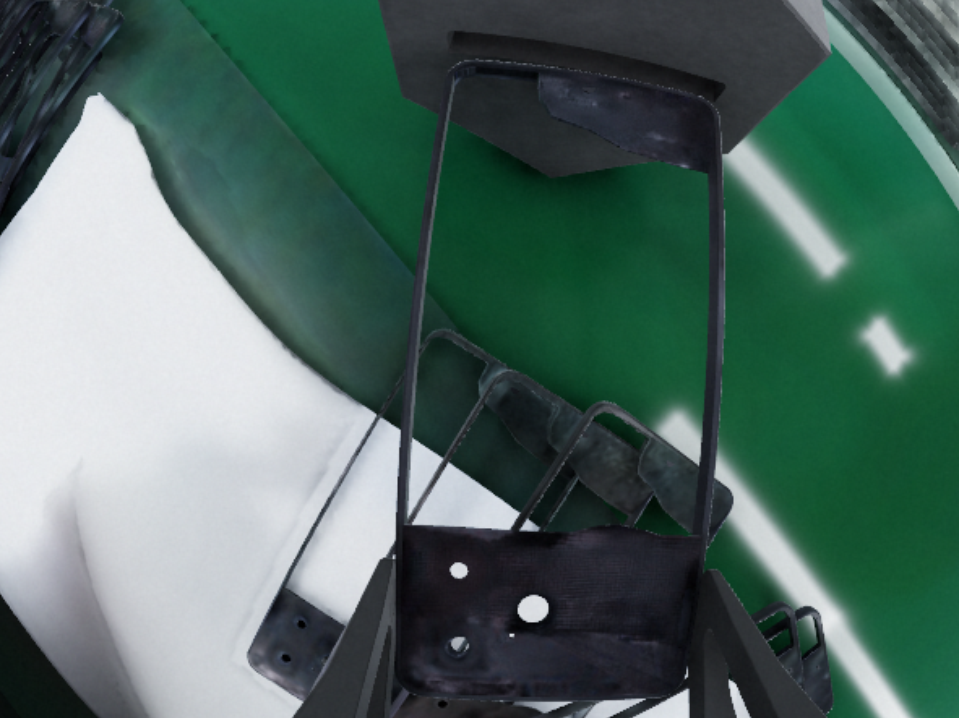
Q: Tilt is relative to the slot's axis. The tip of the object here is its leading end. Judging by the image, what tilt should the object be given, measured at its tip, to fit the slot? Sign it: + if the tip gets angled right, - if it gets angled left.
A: 3°
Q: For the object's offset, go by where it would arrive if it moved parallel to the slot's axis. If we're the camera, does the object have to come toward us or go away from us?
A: away from us
